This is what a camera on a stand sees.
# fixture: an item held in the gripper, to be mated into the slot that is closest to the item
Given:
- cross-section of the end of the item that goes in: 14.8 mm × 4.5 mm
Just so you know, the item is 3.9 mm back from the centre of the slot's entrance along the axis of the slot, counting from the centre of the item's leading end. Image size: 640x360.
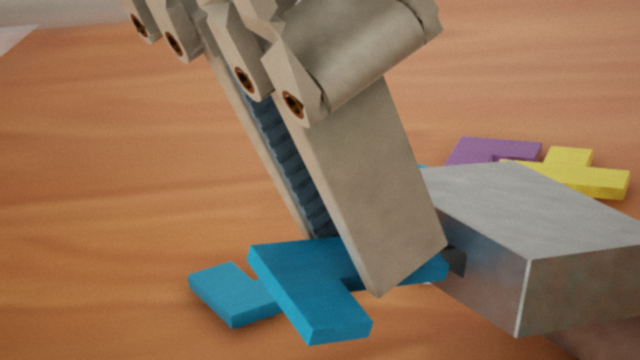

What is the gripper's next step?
Turn the item 14 degrees counterclockwise, as seen from its tail end. Then guide it straight in.
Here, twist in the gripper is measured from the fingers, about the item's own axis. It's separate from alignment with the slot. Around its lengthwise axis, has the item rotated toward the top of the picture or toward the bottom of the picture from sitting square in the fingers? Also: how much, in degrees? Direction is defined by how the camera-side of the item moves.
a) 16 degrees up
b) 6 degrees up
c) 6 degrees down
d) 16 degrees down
d
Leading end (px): (430,254)
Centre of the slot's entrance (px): (443,253)
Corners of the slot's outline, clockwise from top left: (425,229), (467,254), (463,278), (421,252)
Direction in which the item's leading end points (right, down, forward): [0.85, -0.06, 0.52]
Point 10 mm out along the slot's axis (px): (410,258)
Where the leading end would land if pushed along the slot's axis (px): (443,252)
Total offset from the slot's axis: 0.3 mm
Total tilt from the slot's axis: 2 degrees
